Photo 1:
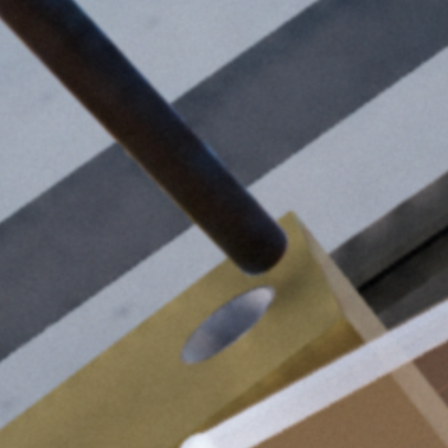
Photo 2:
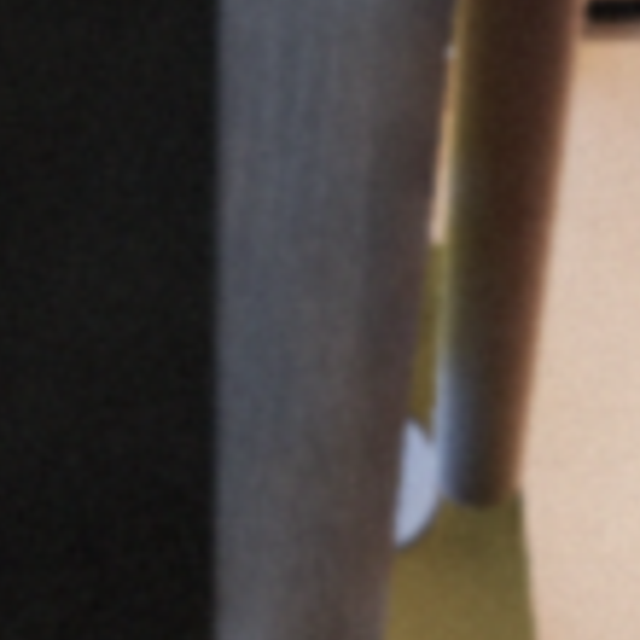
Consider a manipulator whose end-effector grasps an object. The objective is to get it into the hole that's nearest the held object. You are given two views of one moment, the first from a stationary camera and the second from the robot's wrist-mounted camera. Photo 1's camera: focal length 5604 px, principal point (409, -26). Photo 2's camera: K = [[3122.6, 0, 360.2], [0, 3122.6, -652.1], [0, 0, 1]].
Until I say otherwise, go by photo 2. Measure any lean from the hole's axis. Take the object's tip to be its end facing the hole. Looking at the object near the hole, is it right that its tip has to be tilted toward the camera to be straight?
Yes

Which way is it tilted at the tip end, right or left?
right

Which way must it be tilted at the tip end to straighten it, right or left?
left

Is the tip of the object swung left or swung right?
It's swung right.

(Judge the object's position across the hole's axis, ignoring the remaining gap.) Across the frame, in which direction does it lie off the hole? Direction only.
right

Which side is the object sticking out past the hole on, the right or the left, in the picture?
right
